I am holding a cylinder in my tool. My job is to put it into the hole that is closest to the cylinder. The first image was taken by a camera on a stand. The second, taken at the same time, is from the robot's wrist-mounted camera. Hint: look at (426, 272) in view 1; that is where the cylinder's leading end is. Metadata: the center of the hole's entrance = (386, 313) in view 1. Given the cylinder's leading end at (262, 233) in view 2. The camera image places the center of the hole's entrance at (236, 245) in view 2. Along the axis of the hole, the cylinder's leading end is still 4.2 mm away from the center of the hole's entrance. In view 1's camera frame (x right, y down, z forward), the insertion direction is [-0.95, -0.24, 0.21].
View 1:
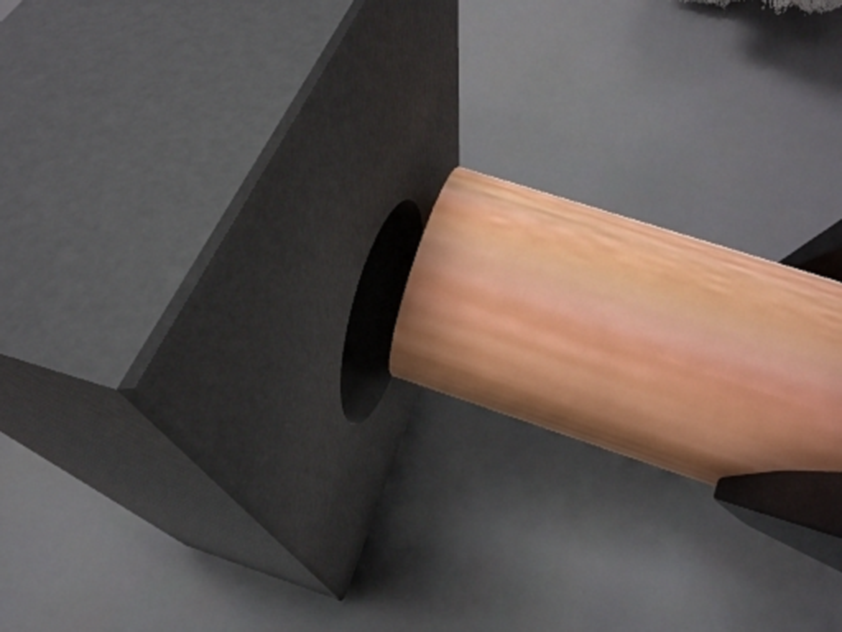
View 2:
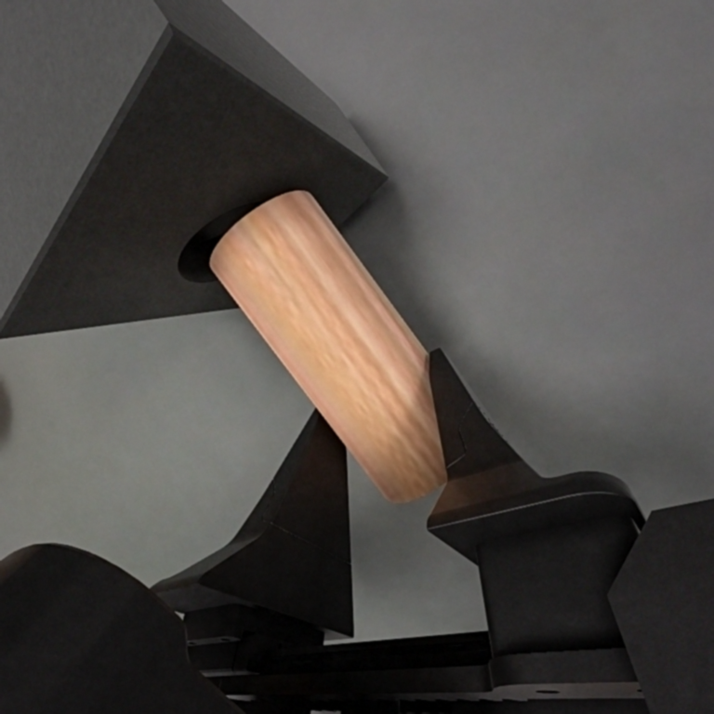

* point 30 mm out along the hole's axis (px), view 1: (539, 352)
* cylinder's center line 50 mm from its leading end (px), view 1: (670, 351)
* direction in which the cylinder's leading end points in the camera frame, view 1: [-0.94, -0.31, 0.11]
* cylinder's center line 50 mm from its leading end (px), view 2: (347, 347)
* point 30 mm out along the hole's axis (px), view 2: (281, 312)
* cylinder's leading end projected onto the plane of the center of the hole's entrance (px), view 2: (256, 224)
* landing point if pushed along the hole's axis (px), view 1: (406, 267)
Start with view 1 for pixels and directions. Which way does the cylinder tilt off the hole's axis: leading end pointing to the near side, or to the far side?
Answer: near side
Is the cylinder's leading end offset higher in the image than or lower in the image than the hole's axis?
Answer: higher
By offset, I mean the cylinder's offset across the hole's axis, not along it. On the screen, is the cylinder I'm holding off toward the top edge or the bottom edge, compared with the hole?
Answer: top
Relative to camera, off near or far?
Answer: Far
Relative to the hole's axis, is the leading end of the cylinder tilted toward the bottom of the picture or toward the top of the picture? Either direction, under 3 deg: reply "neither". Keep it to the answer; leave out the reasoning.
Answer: up
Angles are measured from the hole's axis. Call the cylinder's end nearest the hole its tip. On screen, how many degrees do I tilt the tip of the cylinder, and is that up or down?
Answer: 4°, down
